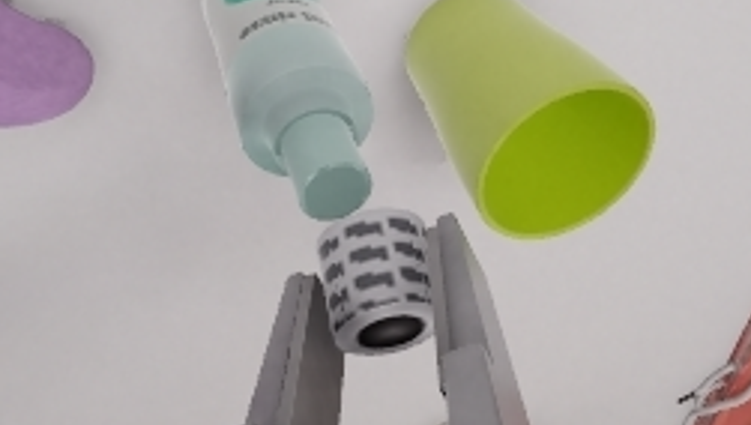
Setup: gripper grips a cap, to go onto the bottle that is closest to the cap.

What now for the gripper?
Tilt the cap's tail end 9 degrees to the right and 9 degrees toward the viewer, pivoting on its leading end. Shift the cap 3.6 mm to the left and 2.0 mm toward the viewer. Then push it straight on.
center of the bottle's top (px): (335, 192)
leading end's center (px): (371, 240)
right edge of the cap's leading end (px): (425, 225)
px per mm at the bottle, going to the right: 3.9
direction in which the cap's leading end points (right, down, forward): [-0.19, -0.70, 0.69]
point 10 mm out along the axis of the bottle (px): (346, 219)
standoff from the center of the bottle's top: 17.7 mm
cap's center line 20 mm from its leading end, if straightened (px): (399, 306)
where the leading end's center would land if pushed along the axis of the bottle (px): (350, 191)
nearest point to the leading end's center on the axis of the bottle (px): (355, 241)
